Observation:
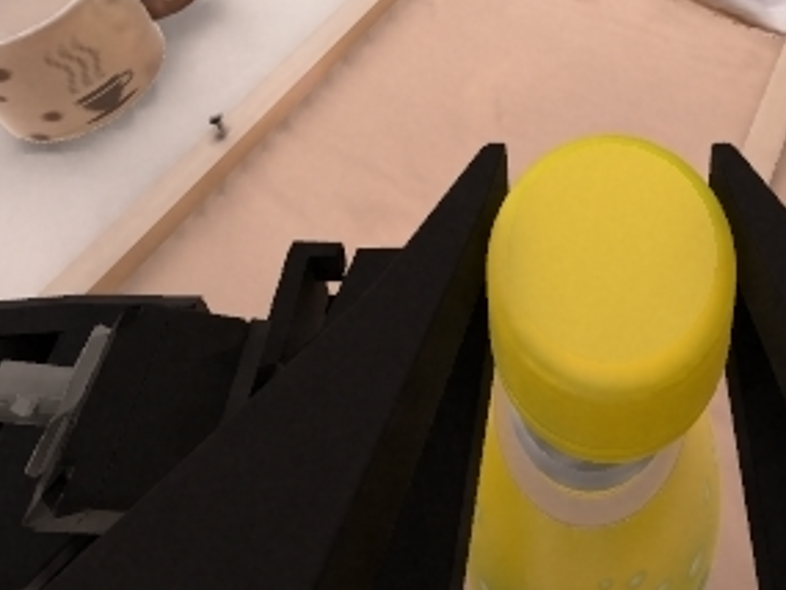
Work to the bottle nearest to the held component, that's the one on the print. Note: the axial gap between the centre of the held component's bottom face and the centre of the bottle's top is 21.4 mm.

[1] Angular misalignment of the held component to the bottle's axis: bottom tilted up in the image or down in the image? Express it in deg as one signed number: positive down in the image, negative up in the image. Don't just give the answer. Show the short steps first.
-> Bottom at (609, 311)
10 mm back along its center line: (611, 273)
If it were straight, that would be at (610, 283)
The difference has a component of 10.0 px up in the image
At about 9.15 px/mm, that's 10.0 / 9.15 = 1.1 mm
Its top leans asin(1.1 / 10) = 6° that way, so its bottom points down in the image
Final answer: 6
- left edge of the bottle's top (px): (507, 359)
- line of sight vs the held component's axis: 23 degrees
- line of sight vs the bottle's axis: 14 degrees
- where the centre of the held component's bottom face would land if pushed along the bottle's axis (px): (608, 360)
